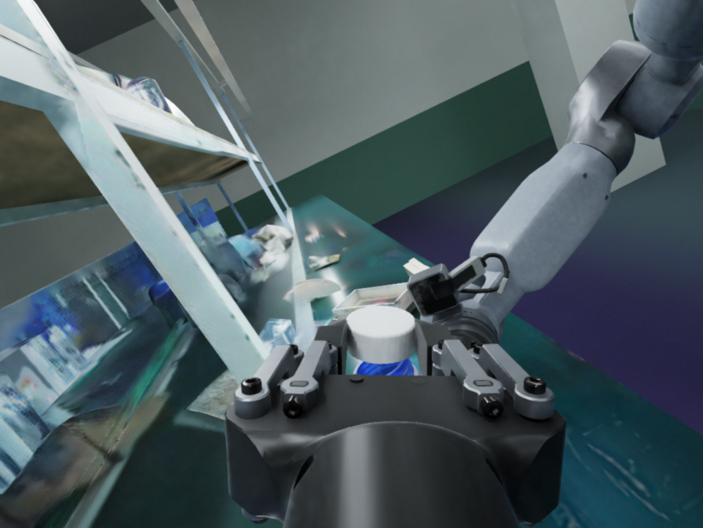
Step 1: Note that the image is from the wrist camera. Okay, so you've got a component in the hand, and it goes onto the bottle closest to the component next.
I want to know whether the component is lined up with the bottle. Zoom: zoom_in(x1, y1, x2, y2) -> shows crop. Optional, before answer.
zoom_in(320, 310, 440, 430)
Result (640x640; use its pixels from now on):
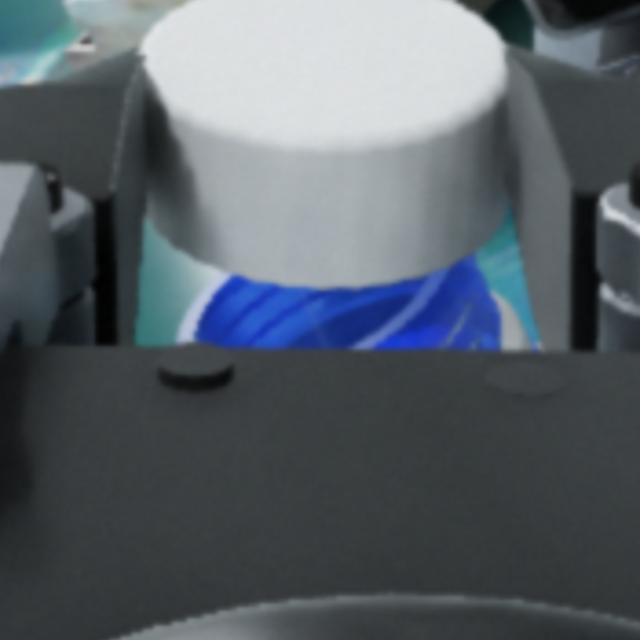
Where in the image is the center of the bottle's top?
[313, 291]
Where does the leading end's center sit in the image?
[323, 189]
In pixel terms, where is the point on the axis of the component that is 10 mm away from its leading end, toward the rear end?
[323, 98]
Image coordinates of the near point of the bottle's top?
[346, 362]
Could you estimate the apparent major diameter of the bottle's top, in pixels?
304
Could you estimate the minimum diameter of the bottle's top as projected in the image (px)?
148
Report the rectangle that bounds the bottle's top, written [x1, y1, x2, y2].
[175, 201, 455, 390]
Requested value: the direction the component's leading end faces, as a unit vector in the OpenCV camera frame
[0.02, 0.95, 0.32]
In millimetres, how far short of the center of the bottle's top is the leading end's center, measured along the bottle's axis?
8.1 mm
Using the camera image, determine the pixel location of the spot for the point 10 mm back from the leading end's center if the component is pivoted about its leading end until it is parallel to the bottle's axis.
[282, 105]
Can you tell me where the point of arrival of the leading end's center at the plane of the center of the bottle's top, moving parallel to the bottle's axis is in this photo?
[356, 257]
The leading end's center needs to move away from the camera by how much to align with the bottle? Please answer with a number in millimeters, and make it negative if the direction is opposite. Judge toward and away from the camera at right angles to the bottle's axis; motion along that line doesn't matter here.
-2.3
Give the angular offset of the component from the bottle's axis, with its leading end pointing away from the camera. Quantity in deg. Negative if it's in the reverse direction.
+7
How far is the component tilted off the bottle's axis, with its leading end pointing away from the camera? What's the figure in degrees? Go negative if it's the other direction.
+7
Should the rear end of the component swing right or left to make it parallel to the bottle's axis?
left
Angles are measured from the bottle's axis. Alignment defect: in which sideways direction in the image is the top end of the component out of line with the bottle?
Right
